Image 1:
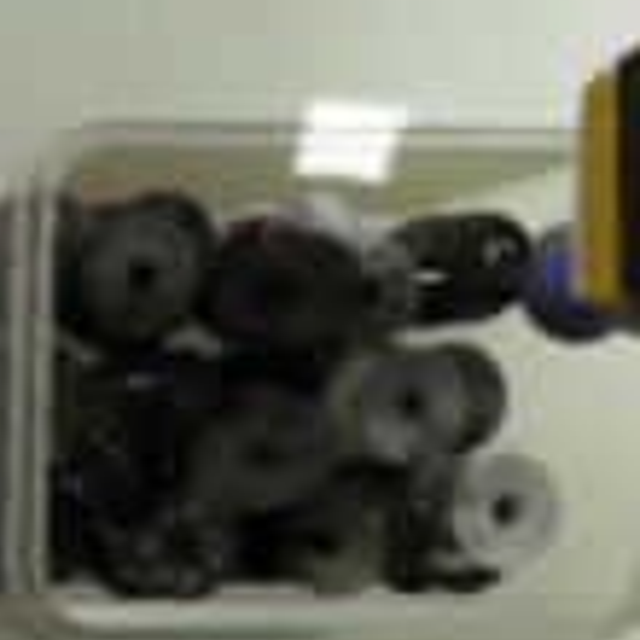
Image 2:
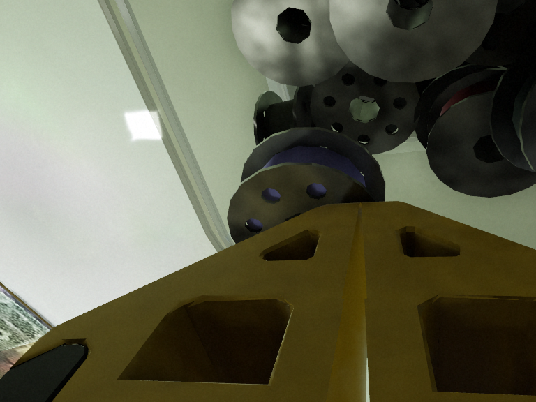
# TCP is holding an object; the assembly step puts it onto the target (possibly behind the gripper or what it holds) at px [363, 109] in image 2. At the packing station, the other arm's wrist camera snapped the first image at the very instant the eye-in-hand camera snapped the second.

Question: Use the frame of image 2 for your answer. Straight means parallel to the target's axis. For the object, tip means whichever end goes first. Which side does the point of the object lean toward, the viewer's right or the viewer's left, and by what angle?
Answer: The viewer's left, 4°
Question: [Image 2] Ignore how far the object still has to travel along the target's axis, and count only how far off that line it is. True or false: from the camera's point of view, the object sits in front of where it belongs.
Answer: True
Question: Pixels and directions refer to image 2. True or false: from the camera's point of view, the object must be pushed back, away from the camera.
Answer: True
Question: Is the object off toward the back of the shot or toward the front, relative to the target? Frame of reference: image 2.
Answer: Toward the front
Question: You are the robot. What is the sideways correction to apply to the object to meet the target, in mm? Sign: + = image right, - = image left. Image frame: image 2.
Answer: +4.8 mm
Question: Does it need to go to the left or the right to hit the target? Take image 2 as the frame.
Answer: right
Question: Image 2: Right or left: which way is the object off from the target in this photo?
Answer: It's off to the left.
